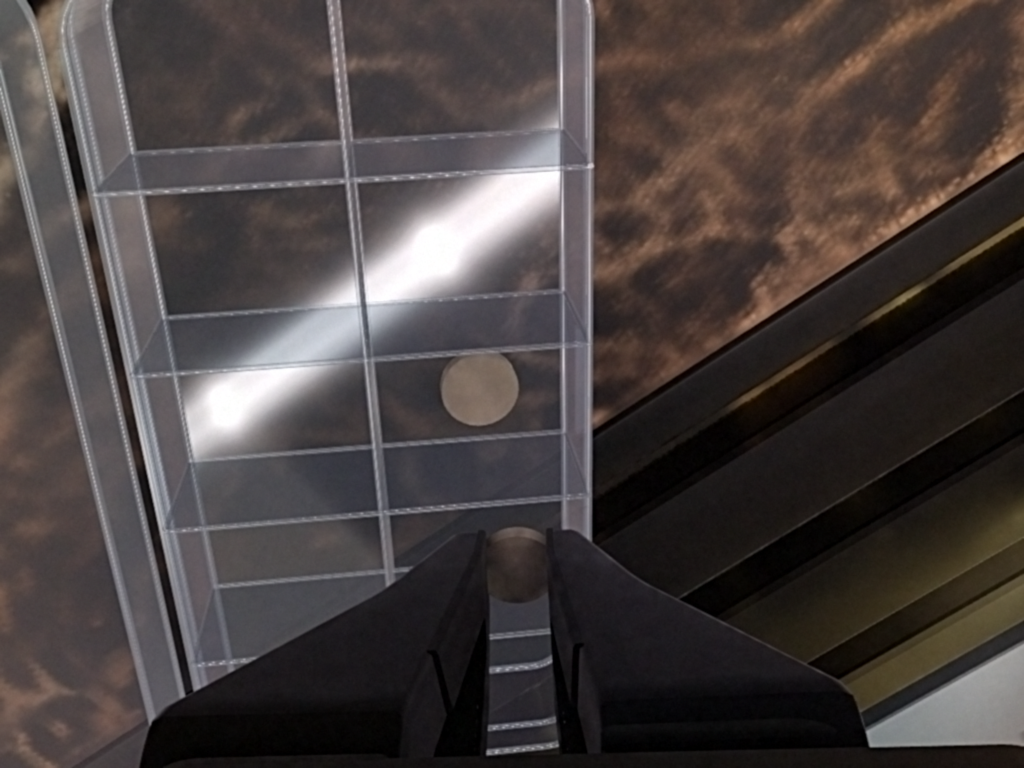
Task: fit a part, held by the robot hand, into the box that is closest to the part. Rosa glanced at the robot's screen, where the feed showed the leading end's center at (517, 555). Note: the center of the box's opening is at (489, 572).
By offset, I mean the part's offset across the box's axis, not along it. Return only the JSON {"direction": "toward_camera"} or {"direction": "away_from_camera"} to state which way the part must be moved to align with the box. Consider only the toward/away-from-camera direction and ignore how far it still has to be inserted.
{"direction": "away_from_camera"}
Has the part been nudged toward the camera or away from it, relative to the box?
Toward it
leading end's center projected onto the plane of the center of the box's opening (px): (516, 551)
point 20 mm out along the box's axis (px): (503, 661)
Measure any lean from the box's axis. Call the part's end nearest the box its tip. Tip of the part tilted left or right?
Right
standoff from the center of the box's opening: 1.2 mm
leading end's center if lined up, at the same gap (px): (489, 577)
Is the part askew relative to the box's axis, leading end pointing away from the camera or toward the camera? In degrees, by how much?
2° away
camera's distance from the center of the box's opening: 16.5 cm
